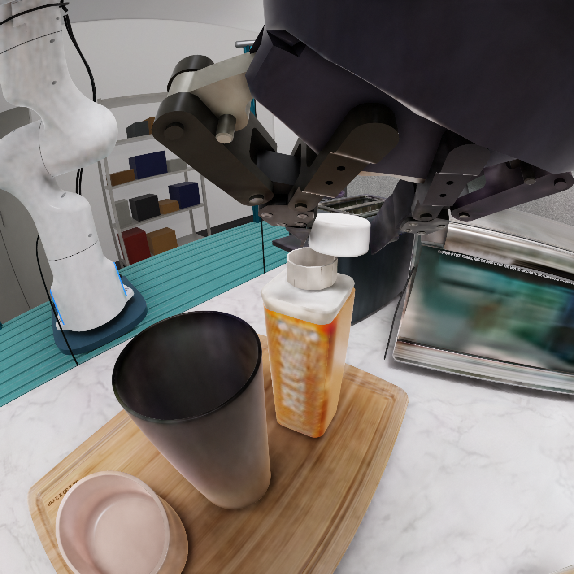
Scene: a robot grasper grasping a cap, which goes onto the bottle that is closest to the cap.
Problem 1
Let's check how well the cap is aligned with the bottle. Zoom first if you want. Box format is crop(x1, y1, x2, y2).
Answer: crop(250, 130, 450, 330)
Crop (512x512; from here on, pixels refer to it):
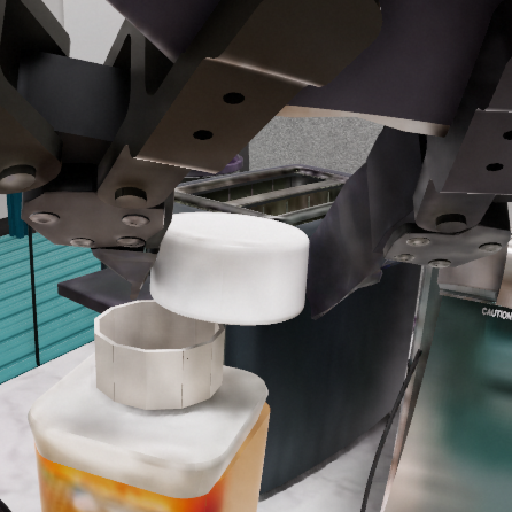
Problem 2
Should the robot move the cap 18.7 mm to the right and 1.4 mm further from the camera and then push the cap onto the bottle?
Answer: No. That move goes the wrong way. Tilt the cap's back end 3 degrees to the left and 4 degrees nearer to the camera, pivoting on its leading end. Move the cap 18.7 mm to the left and 1.4 mm further from the camera. Then slide it straight on.
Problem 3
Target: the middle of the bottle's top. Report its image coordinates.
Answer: (158, 323)
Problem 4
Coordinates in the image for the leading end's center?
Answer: (226, 300)
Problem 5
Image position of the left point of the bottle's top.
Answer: (92, 322)
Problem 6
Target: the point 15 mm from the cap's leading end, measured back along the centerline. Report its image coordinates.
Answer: (231, 246)
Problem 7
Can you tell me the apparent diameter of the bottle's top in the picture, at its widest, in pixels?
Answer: 131 px
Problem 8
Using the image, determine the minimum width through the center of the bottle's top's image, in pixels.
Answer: 52 px
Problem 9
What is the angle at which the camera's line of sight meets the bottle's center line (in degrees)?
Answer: 66 degrees
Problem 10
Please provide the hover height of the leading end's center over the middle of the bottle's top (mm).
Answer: 8.2 mm
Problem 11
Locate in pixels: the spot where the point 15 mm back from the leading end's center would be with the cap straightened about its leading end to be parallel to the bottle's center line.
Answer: (228, 247)
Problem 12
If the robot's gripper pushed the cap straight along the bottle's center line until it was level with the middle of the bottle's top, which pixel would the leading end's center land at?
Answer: (225, 327)
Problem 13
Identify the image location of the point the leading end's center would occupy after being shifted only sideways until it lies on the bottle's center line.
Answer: (158, 296)
